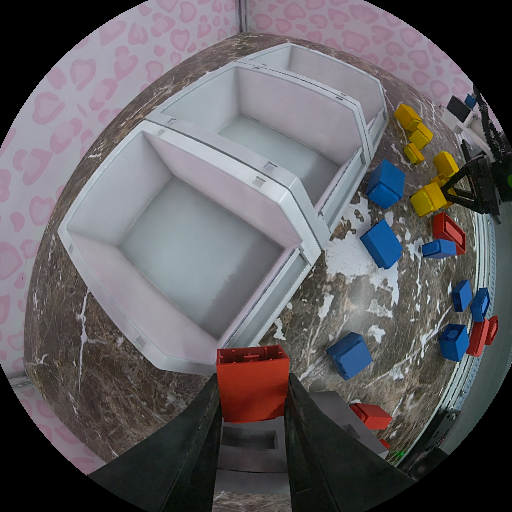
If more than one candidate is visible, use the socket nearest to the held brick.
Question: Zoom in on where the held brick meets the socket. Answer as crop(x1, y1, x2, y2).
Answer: crop(160, 302, 370, 512)
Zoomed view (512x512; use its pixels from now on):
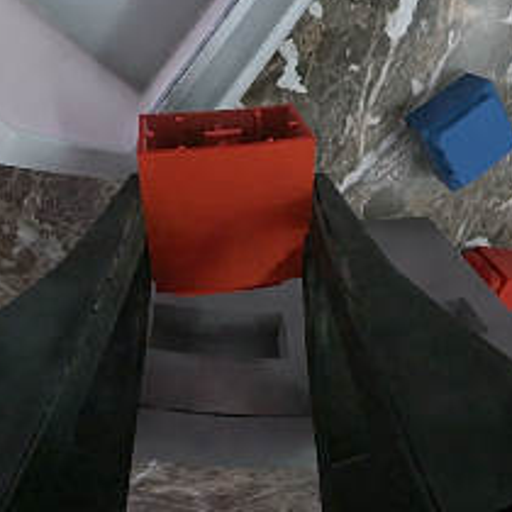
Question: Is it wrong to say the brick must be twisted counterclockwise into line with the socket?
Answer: Yes
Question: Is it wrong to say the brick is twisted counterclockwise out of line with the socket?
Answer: No
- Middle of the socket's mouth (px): (217, 331)
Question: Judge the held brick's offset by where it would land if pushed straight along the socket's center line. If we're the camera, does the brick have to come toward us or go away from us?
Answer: away from us
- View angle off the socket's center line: 46.1 degrees
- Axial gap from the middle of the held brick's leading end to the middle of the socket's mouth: 25 mm
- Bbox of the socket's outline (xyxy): [141, 302, 290, 358]
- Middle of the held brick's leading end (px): (227, 277)
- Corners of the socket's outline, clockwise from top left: (153, 302), (283, 313), (290, 358), (141, 346)
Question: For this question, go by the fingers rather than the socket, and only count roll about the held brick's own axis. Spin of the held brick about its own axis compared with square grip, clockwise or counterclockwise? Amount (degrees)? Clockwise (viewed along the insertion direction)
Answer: 9.8 degrees counterclockwise
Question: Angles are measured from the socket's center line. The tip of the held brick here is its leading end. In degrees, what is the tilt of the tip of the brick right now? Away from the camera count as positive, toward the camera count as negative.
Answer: +11.0°
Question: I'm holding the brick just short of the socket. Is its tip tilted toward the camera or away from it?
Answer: Away from the camera.
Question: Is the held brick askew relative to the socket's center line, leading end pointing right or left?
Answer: Right
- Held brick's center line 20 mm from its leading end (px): (225, 217)
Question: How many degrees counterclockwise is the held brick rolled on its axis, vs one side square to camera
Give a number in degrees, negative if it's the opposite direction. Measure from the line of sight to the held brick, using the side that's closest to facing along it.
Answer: 7.2
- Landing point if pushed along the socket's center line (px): (218, 345)
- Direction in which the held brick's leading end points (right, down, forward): [0.01, 1.00, 0.00]
